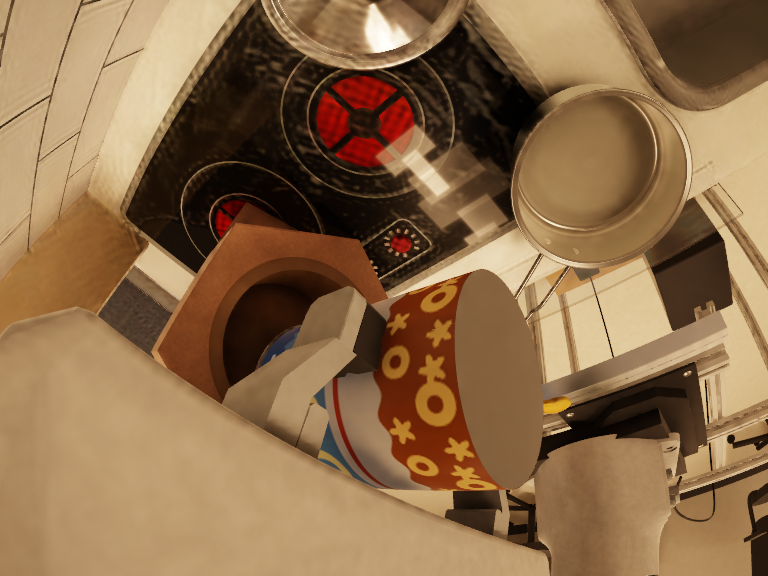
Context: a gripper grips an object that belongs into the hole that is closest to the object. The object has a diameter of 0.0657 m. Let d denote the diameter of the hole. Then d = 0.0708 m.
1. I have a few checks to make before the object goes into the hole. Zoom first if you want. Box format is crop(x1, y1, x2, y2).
crop(160, 106, 630, 576)
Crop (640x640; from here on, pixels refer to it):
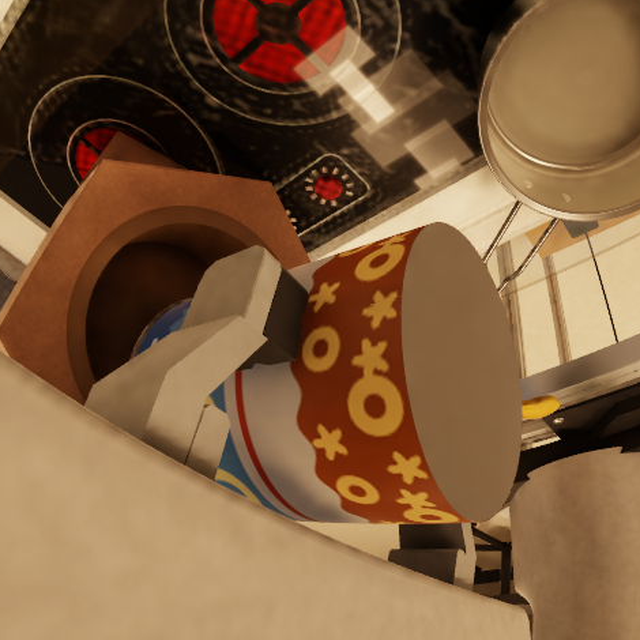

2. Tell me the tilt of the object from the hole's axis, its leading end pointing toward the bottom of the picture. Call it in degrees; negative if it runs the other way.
9.8

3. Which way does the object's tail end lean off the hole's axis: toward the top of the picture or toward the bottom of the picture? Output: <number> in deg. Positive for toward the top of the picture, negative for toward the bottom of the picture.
9.8

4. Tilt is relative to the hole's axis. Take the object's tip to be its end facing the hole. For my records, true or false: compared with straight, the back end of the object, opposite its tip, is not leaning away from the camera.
False

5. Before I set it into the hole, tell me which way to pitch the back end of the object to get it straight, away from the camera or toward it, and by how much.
Toward the camera by 15.0°

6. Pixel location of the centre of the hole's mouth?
(195, 333)

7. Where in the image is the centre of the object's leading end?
(217, 406)

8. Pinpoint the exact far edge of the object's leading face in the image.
(289, 410)

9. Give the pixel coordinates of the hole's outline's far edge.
(288, 344)

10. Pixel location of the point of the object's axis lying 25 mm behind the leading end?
(280, 399)

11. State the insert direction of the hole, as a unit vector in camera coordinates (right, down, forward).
[-0.59, 0.16, 0.80]

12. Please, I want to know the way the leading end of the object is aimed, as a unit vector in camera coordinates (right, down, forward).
[-0.77, 0.27, 0.57]

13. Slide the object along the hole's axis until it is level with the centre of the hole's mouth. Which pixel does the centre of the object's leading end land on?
(199, 402)

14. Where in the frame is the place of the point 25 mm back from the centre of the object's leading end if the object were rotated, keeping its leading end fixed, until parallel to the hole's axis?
(261, 414)
